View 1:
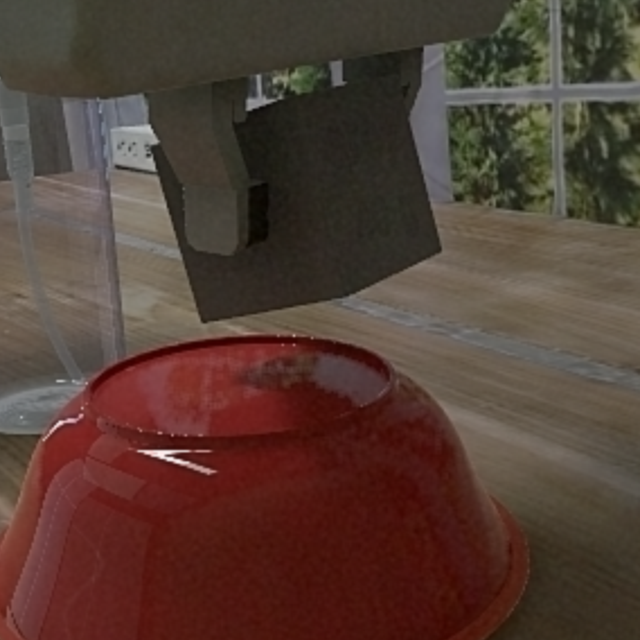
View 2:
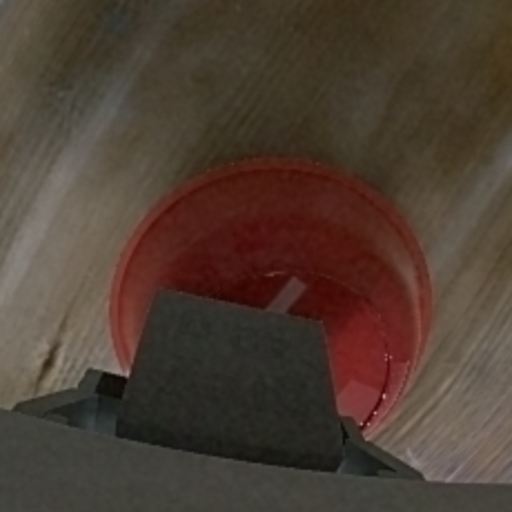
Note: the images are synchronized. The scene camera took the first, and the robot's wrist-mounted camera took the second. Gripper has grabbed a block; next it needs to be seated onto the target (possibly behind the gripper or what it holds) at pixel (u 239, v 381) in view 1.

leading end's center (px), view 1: (322, 288)
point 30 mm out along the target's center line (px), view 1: (232, 280)
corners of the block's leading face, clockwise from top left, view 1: (200, 324), (303, 280), (444, 251), (347, 298)
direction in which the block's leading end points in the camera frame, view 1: [0.28, 0.95, 0.15]
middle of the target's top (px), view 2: (282, 379)
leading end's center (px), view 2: (223, 366)
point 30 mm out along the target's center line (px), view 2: (289, 421)
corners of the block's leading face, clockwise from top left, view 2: (155, 285), (323, 320), (277, 428), (137, 402)
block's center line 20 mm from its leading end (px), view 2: (219, 409)
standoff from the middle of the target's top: 0.0230 m
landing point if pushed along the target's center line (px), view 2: (224, 337)
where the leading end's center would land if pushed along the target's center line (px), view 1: (325, 362)
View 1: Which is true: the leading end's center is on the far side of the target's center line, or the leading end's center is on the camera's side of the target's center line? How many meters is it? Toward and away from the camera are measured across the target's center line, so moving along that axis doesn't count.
far side, 0.0135 m
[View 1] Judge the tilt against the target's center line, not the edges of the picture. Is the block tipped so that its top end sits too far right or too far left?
left
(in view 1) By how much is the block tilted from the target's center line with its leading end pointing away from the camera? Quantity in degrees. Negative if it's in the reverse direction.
-8
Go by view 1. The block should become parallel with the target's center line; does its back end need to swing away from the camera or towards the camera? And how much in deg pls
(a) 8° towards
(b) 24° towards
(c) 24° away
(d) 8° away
a
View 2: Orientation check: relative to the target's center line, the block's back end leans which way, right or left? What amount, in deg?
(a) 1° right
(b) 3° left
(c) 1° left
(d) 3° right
b
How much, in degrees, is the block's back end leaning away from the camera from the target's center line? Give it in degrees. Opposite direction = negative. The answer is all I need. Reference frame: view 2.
14
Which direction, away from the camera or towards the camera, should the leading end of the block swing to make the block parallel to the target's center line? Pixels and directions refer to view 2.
away
